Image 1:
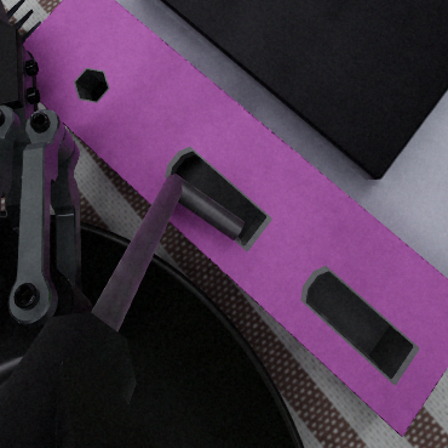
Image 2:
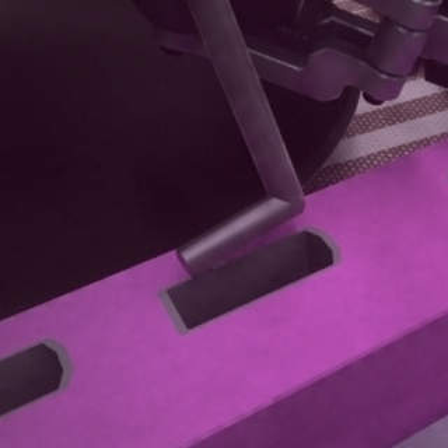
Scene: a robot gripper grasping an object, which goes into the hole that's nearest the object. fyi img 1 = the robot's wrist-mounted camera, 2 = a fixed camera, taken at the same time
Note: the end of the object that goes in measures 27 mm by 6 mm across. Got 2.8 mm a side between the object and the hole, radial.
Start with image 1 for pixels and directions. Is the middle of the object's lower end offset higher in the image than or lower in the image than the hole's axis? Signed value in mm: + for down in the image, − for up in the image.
1.8

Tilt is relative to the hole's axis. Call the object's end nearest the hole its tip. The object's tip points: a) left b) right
b

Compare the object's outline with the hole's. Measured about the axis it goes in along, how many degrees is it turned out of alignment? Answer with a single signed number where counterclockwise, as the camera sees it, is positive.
+6.0 degrees

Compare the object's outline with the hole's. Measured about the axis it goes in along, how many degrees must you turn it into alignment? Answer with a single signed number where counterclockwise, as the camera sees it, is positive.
-6.0 degrees

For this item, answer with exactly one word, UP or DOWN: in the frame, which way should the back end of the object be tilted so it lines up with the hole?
UP

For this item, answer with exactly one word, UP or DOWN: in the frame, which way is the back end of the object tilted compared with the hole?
DOWN

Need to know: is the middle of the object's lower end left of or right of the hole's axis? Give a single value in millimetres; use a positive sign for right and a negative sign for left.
-3.8
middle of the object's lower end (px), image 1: (203, 202)
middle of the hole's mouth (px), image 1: (215, 195)
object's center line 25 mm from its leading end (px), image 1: (191, 236)
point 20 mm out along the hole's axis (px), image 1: (216, 197)
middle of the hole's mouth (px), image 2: (254, 275)
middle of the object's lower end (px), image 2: (250, 241)
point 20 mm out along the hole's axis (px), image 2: (239, 197)
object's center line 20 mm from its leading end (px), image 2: (208, 149)
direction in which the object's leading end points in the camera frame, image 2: [0.31, 0.79, 0.54]
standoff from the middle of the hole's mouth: 5.2 mm
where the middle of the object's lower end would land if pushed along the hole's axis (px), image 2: (254, 260)
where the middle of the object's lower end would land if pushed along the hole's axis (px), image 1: (203, 201)
